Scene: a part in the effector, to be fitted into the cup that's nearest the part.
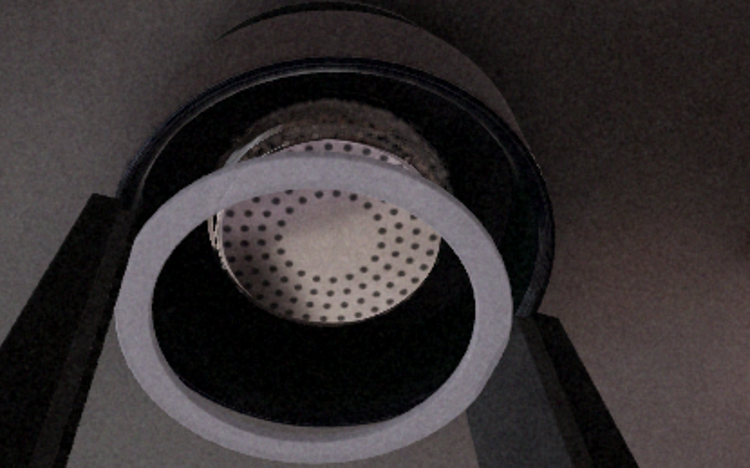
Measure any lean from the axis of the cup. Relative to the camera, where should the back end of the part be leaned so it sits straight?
Toward the camera
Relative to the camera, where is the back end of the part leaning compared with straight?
Away from the camera
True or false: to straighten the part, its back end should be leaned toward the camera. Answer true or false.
true
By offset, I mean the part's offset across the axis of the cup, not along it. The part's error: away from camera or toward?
Away from the camera.
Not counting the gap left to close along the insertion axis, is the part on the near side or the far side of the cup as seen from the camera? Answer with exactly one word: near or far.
far
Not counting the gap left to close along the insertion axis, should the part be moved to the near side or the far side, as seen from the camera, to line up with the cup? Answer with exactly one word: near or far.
near
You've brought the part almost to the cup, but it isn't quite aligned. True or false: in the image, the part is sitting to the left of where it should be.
True
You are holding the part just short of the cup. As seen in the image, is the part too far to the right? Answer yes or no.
No
